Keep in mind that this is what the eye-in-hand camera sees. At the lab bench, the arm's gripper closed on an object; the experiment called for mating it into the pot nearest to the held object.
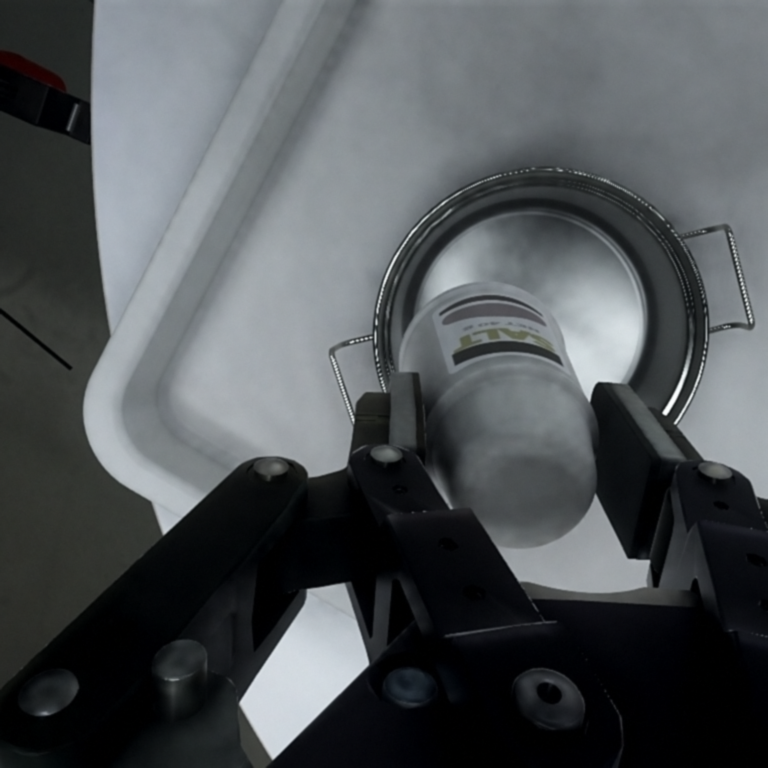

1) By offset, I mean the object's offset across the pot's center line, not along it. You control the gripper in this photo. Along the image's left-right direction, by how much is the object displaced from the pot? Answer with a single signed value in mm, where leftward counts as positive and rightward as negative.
+17 mm
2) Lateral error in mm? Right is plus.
-17 mm
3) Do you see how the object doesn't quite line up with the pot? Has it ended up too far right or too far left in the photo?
It's ended up too far left.
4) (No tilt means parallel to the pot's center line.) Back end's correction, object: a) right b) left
b
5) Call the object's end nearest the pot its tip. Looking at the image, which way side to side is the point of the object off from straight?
Left
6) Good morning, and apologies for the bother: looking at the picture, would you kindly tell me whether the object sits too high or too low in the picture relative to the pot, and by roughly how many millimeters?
Too low, by 5 mm
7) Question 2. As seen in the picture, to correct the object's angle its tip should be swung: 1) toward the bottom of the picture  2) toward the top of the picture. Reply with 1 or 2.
1
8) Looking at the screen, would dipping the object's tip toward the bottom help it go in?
Yes
